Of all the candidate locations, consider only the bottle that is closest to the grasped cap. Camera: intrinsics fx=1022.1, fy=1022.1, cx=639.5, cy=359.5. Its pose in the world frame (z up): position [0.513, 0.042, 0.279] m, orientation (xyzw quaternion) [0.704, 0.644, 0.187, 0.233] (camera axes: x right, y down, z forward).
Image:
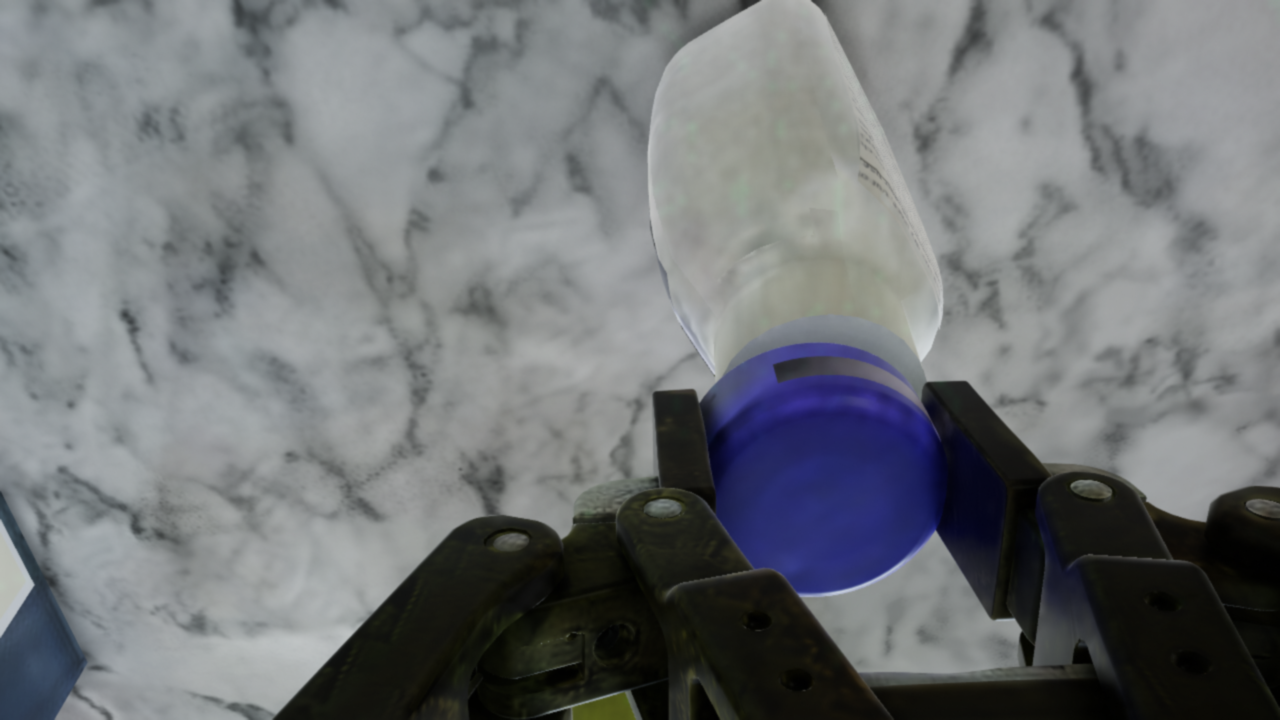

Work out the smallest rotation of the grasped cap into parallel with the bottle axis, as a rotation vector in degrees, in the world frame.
[4, 6, 0]
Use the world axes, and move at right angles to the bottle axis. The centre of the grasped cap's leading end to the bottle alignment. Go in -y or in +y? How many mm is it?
4 mm +y
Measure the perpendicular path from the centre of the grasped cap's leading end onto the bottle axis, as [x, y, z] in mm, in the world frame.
[-0.8, 3.9, 0.0]
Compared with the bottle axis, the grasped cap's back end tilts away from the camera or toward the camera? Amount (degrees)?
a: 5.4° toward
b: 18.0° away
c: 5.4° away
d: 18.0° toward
a
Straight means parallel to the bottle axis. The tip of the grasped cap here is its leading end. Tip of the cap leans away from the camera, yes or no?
Yes
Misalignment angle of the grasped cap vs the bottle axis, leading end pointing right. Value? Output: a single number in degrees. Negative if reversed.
-5.0
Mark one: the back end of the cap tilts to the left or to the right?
right
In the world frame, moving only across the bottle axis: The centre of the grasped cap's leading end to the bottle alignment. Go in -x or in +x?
-x
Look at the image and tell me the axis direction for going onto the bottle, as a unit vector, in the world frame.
[0.00, 0.00, -1.00]
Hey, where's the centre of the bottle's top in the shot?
(821, 401)
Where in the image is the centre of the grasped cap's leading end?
(804, 444)
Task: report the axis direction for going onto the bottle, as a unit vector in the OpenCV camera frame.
[0.04, -0.57, 0.82]
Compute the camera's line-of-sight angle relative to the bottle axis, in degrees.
37.6
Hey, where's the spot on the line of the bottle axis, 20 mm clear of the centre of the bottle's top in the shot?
(835, 477)
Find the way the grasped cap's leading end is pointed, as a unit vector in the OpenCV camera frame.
[-0.03, -0.47, 0.88]
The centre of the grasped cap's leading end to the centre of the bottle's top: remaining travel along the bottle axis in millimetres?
10 mm
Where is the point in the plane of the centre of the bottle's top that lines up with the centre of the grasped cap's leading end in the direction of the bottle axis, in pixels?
(798, 406)
